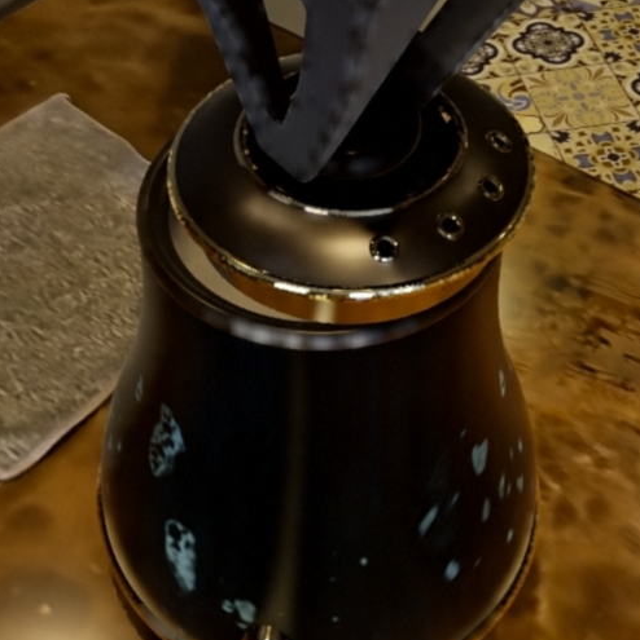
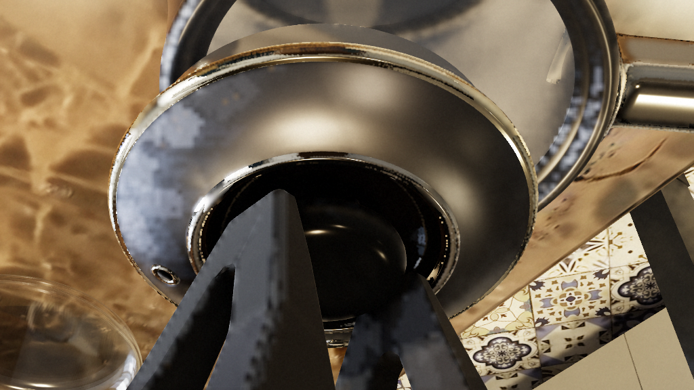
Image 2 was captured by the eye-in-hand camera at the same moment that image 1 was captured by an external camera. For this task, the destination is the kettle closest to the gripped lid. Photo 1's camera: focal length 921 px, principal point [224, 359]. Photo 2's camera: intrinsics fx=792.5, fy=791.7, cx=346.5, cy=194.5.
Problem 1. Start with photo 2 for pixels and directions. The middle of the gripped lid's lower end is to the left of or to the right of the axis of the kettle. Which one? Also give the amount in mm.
Left, 13.3 mm
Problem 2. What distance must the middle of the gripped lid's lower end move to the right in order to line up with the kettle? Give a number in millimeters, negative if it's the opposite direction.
13.3
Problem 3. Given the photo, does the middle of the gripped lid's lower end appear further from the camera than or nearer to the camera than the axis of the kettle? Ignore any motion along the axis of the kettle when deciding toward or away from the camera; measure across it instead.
Further
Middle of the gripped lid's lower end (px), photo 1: [345, 208]
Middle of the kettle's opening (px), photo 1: [318, 193]
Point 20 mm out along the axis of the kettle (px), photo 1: [320, 128]
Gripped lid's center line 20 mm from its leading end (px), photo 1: [348, 140]
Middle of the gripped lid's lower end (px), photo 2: [324, 171]
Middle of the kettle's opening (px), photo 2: [389, 119]
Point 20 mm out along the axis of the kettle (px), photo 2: [395, 188]
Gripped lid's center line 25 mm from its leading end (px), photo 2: [323, 267]
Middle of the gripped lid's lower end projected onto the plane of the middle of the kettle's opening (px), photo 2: [324, 145]
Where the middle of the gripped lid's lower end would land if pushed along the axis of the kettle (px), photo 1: [344, 232]
